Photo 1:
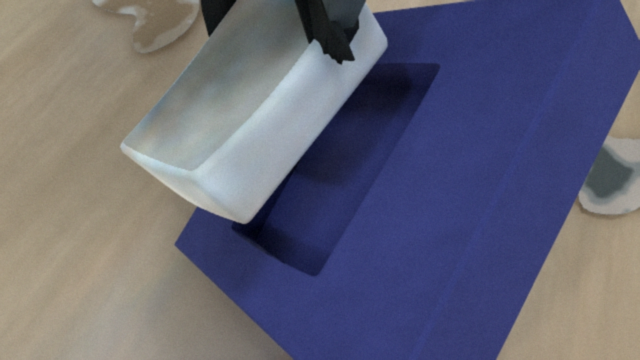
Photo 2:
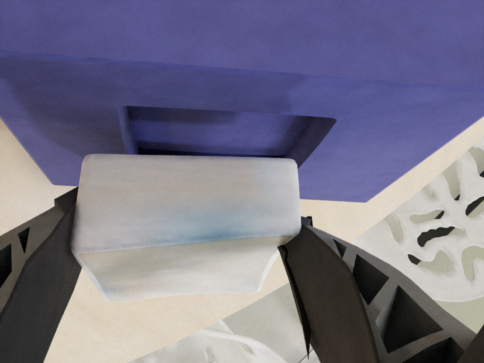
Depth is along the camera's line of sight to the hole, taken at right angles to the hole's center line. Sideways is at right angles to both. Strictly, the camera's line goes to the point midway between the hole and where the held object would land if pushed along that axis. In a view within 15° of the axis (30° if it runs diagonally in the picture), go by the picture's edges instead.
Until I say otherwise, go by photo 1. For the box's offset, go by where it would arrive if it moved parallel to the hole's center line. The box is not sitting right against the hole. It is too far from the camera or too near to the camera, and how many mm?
Too far from the camera, by 7.4 mm.

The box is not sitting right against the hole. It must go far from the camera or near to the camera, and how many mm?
Near to the camera, by 7.4 mm.

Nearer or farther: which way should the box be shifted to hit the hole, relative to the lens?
Nearer

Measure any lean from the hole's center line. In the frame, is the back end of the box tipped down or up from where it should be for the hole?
up

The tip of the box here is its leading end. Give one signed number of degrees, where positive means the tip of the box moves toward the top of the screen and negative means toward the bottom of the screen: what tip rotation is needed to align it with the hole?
9
